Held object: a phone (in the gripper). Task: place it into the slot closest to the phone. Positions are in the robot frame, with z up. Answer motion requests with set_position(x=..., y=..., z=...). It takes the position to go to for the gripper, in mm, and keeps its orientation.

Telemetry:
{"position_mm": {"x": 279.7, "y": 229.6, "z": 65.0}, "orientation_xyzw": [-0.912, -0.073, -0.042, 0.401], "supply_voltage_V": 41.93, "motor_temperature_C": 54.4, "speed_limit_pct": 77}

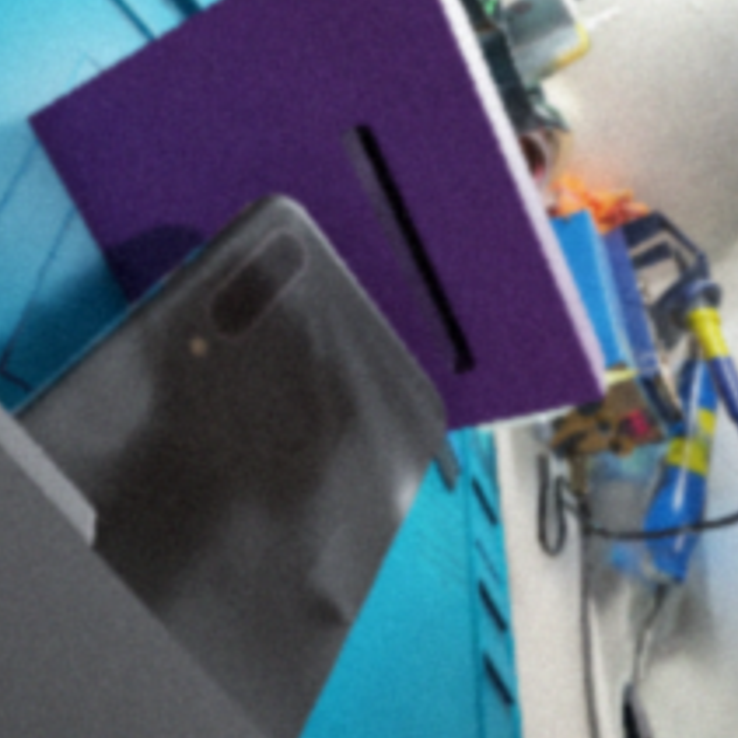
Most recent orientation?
[-0.912, -0.073, -0.042, 0.401]
